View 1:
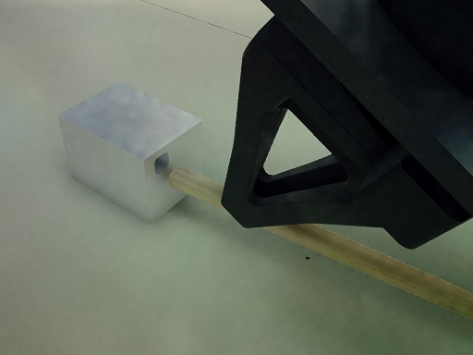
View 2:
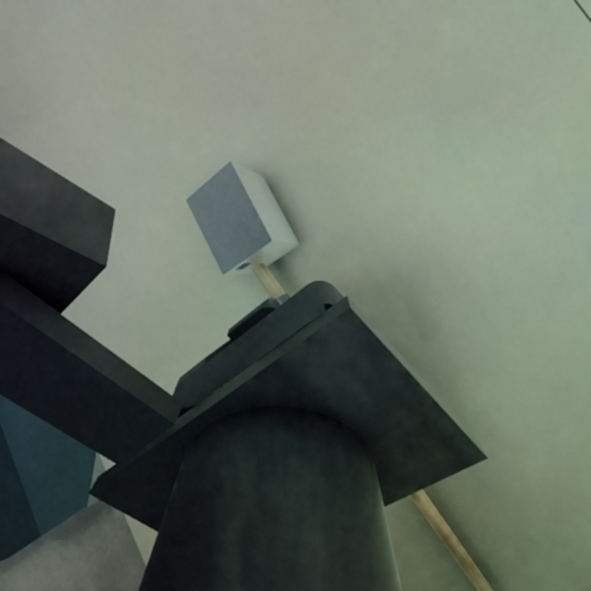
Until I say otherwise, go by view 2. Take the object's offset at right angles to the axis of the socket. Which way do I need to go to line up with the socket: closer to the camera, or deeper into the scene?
Closer to the camera.
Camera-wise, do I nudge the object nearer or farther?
nearer
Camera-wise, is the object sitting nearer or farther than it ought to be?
farther
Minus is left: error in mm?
7.0 mm
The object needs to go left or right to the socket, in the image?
Left
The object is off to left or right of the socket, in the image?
Right
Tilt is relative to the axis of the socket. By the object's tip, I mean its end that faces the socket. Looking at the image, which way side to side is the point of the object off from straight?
Left
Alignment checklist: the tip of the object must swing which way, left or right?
right
